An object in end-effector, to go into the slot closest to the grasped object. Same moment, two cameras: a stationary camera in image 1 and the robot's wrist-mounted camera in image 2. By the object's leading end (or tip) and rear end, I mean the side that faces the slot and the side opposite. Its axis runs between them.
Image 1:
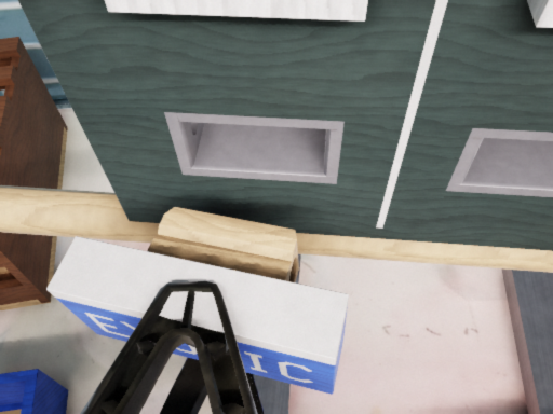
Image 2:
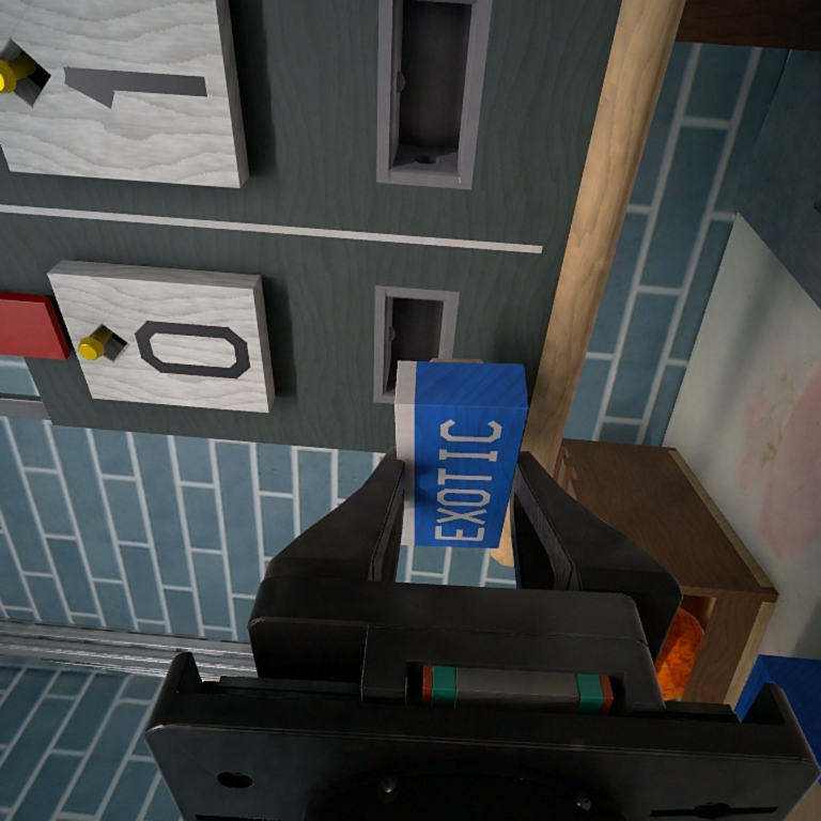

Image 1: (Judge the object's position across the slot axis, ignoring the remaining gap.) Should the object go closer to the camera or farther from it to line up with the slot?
Closer

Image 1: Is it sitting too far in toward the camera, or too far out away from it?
Too far out away from it

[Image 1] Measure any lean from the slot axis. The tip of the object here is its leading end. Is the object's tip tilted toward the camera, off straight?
Yes.

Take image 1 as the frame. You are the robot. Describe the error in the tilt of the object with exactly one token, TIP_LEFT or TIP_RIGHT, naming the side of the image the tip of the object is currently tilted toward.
TIP_RIGHT

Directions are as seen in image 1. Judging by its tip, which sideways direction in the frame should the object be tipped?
Left

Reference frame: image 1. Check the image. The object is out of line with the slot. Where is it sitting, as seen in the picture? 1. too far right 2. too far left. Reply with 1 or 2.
2

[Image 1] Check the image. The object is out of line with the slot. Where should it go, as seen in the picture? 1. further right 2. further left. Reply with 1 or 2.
1

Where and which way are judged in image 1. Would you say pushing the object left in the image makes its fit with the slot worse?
Yes

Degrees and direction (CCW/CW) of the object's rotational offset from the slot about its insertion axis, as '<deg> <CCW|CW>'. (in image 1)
3 CCW
